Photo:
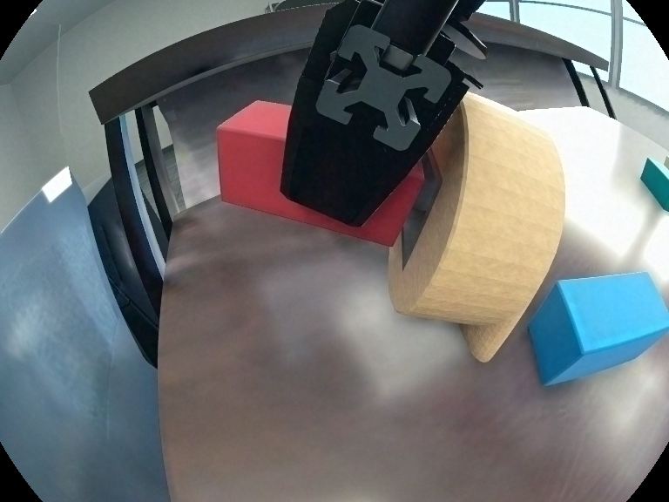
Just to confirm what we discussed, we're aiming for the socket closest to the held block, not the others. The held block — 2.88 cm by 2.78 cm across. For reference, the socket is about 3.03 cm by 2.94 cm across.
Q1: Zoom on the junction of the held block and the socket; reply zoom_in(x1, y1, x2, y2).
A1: zoom_in(170, 70, 470, 370)
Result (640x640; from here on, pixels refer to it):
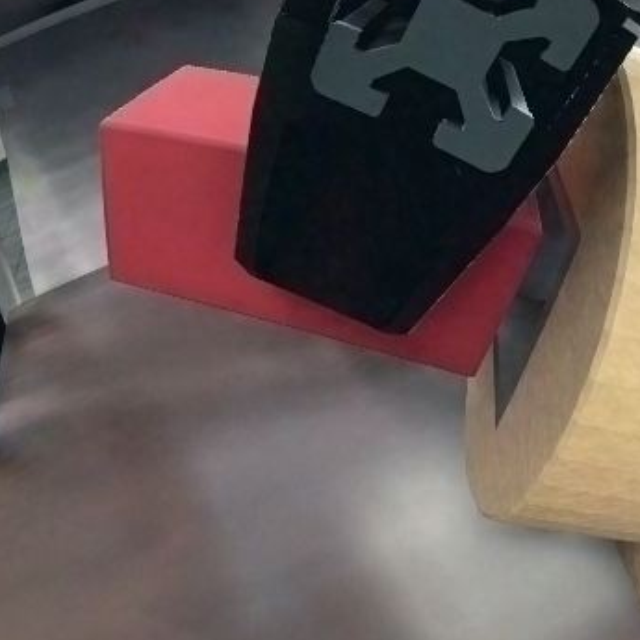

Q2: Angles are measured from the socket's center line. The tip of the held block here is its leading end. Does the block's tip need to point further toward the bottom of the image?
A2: No

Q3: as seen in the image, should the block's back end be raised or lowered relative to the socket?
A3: it should be lowered.

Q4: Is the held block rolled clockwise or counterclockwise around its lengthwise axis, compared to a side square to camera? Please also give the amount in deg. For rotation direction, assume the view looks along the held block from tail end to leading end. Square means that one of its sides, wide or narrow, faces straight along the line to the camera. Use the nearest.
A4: 30° clockwise

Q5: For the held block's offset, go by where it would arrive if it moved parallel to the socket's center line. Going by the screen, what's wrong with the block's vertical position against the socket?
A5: It's high

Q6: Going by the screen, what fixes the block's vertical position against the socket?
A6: Bring it lower

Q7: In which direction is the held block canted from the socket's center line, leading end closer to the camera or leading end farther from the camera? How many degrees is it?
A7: 2° farther

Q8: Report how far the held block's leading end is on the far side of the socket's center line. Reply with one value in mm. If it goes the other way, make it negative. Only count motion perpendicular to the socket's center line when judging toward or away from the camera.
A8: 1.6
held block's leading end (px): (506, 259)
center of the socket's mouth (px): (524, 272)
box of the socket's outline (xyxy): [495, 151, 569, 406]
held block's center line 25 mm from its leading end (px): (352, 214)
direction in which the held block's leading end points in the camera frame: [0.96, 0.27, 0.02]
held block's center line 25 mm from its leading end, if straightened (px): (349, 227)
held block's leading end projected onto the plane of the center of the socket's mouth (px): (523, 263)
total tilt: 5°
